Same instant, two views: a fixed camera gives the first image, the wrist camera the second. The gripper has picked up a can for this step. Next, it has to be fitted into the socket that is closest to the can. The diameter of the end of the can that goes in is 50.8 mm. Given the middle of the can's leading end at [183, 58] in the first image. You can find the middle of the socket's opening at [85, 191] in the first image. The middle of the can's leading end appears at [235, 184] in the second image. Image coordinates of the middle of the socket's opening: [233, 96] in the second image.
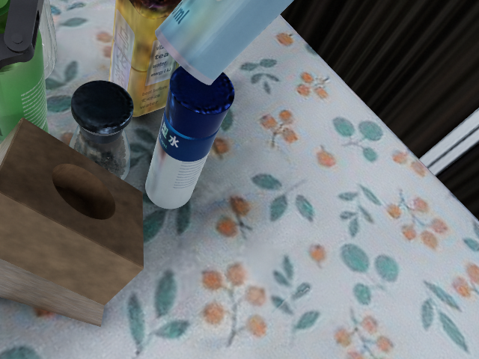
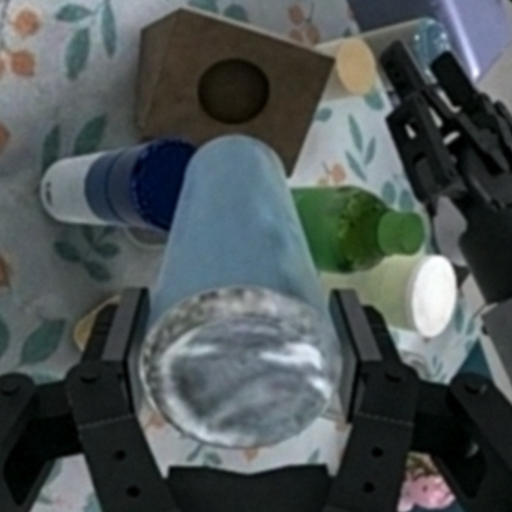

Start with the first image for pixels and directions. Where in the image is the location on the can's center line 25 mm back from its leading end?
[208, 30]
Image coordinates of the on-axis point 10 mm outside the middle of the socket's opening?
[93, 182]
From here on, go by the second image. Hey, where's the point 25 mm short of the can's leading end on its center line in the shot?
[235, 203]
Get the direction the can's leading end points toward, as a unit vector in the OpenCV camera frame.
[-0.12, -0.41, 0.90]
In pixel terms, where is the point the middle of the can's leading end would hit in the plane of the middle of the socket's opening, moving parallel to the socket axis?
[233, 124]
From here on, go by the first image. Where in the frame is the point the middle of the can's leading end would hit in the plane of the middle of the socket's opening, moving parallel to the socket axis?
[80, 172]
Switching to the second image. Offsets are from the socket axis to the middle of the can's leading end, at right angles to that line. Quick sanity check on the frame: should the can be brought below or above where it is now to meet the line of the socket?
Above
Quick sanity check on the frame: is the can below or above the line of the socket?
Below
